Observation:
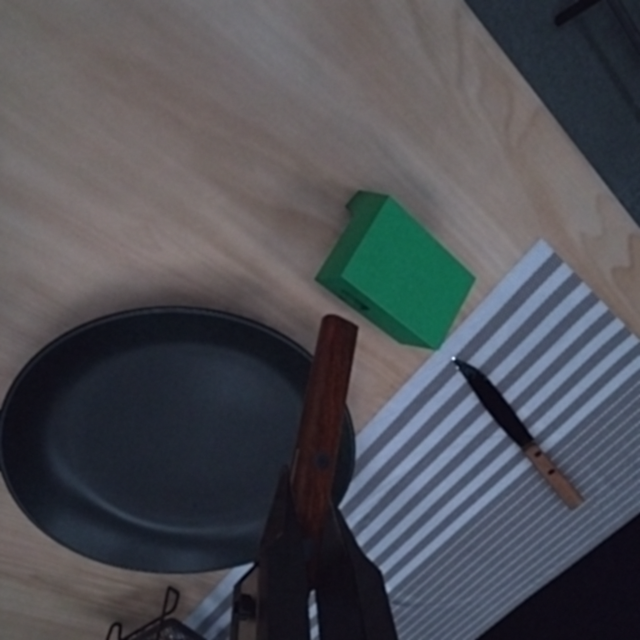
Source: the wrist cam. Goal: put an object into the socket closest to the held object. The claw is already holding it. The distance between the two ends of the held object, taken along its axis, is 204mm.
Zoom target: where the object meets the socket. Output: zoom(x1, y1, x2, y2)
zoom(180, 250, 440, 510)
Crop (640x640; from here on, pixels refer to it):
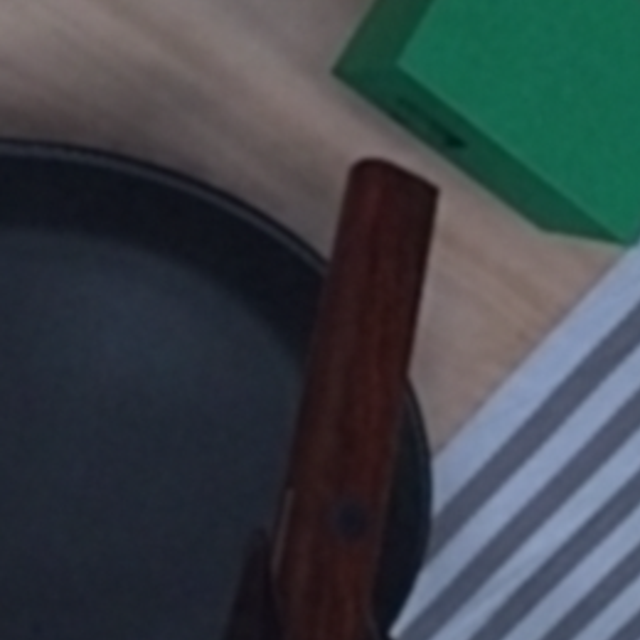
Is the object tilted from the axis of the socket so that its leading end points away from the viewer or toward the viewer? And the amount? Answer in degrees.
away, 23°
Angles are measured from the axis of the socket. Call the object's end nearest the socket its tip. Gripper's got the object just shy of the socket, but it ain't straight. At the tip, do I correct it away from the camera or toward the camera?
Toward
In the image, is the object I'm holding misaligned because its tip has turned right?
No
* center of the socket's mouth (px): [423, 122]
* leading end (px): [392, 176]
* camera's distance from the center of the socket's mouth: 16.5 cm
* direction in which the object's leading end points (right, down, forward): [0.18, -0.82, 0.55]
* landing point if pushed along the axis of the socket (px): [424, 122]
